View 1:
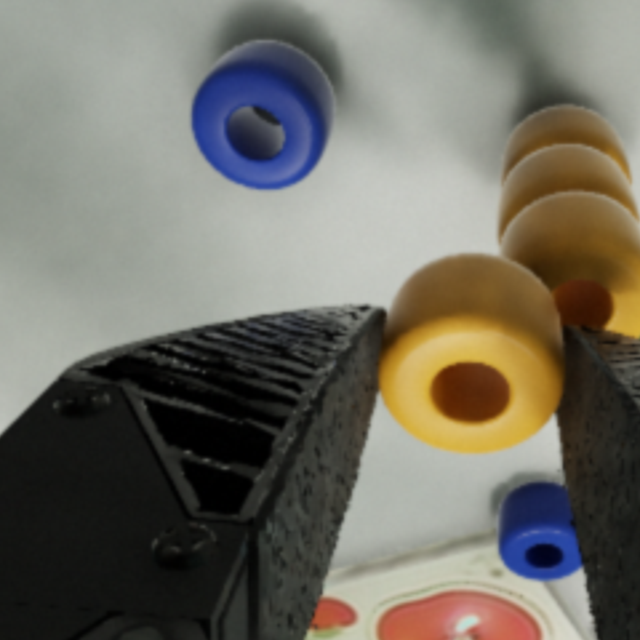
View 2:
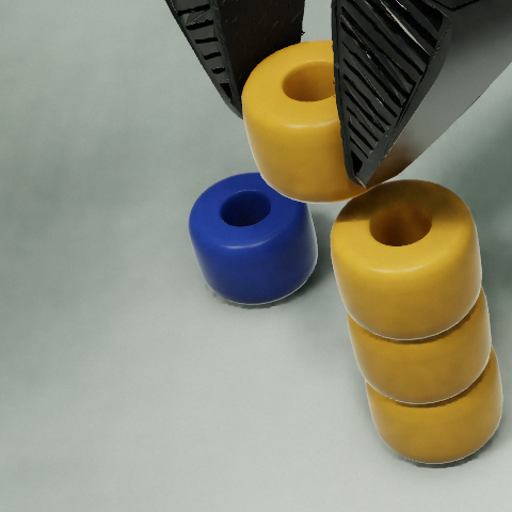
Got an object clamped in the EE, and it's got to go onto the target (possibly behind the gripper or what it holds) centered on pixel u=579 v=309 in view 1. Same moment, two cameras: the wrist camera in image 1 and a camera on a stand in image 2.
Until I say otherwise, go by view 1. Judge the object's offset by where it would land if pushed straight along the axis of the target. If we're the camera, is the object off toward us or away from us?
toward us
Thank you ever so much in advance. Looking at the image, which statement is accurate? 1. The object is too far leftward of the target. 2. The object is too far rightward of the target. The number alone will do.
1
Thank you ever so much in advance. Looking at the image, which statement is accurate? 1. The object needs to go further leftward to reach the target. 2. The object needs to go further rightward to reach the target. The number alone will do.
2
